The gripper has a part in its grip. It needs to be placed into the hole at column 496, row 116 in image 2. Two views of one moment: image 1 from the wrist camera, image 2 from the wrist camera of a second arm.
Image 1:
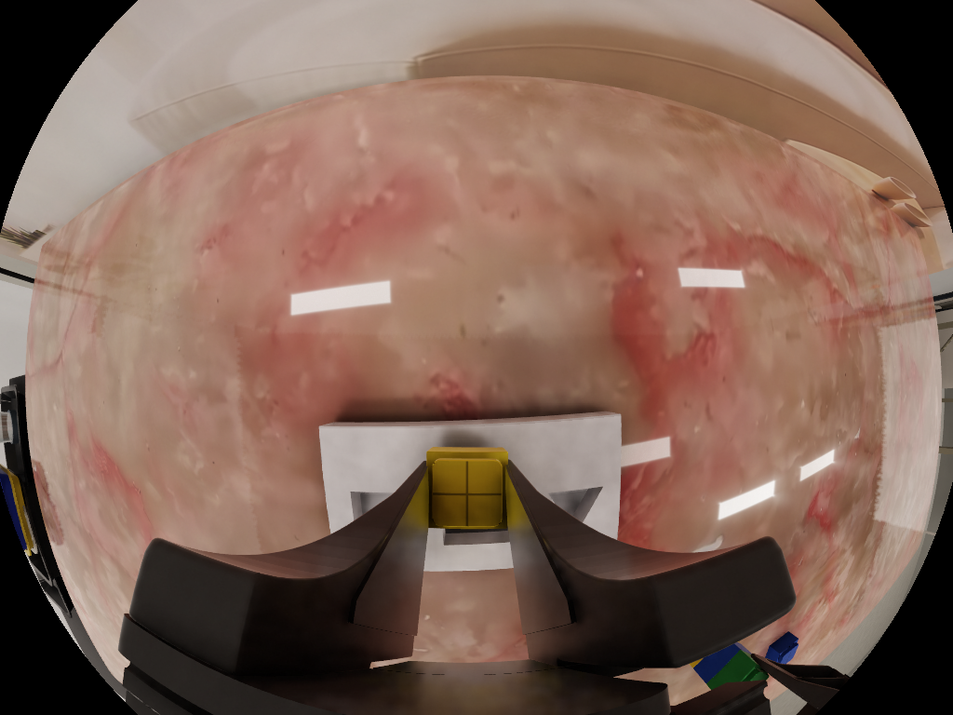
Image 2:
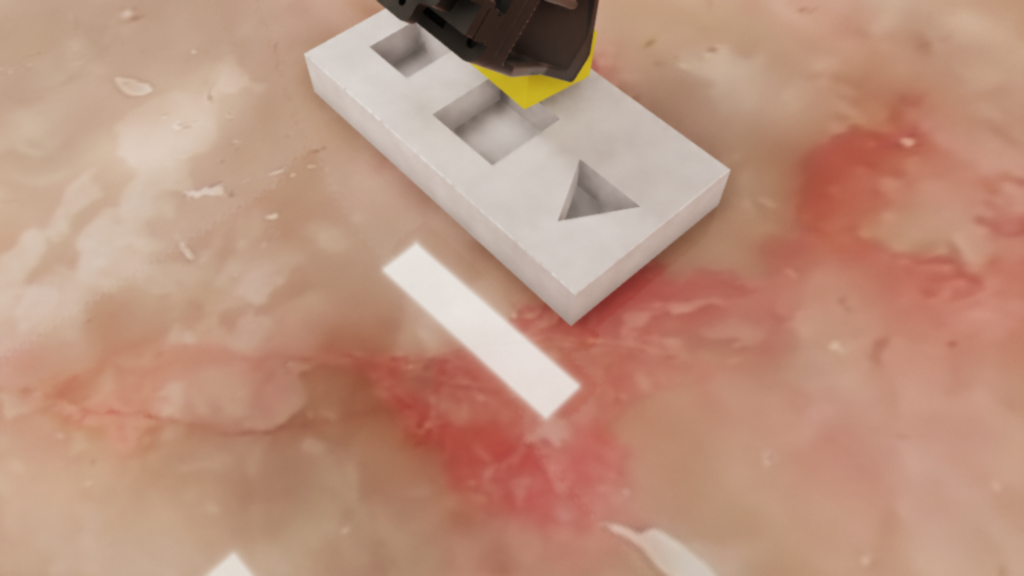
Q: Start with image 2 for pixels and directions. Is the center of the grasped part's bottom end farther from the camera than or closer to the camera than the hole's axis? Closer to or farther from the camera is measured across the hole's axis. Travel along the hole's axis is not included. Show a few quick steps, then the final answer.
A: Image 2: leading end at x=529, y=69, hole at x=496, y=116
Image 1: leading end at x=467, y=482, hole at x=476, y=514
Let g be the gap along the axis, d the offset away from image 2's camera, and s the offset to the right in image 2
s ≈ 12.1 mm
In image 2 it looks 16.9 mm out along the axis: 0.7 g + 0.71 d - 0.02 s = 16.9
In image 1 it looks -14.8 mm out along the axis: 0.37 g - 0.64 d - 0.67 s = -14.8
Solving: g = 8.8 mm, d = 15.5 mm
Answer: Farther

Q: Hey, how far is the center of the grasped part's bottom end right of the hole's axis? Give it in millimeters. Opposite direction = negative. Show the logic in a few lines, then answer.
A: Leading end at x=529, y=69, hole at x=496, y=116
Gap along the axis ≈ 8.7 mm
Pushed straight in, it lands at x=528, y=87
Its miss has a component of 32.5 px right
Scale that way ≈ 2.68 px/mm
Offset = 32.5 / 2.68 = 12.1 mm
Answer: 12.1

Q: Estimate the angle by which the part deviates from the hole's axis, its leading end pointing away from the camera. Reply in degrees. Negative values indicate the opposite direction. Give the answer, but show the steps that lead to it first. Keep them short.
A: Leading end at x=529, y=69
10 mm back along its center line: x=531, y=46
If it were straight, that would be at x=529, y=47
The difference has a component of 1.3 px farther from the camera
At about 1.91 px/mm, that's 1.3 / 1.91 = 0.7 mm
Its rear end leans asin(0.7 / 10) = 4° that way, so its leading end points closer to the camera
Answer: -4

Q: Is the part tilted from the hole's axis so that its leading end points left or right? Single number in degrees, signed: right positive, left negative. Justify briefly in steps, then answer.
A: Leading end at x=529, y=69
10 mm back along its center line: x=531, y=46
If it were straight, that would be at x=529, y=47
The difference has a component of 1.8 px right
At about 2.79 px/mm, that's 1.8 / 2.79 = 0.6 mm
Its rear end leans asin(0.6 / 10) = 3° that way, so its leading end points left
Answer: -3
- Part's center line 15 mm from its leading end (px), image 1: x=467, y=489
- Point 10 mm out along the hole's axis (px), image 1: x=476, y=522
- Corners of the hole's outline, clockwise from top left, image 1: x=439, y=483, x=509, y=480, x=511, y=542, x=443, y=545
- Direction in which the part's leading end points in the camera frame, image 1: [-0.02, 0.17, 0.99]
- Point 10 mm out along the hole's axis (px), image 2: x=495, y=96
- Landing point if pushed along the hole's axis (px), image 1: x=467, y=477
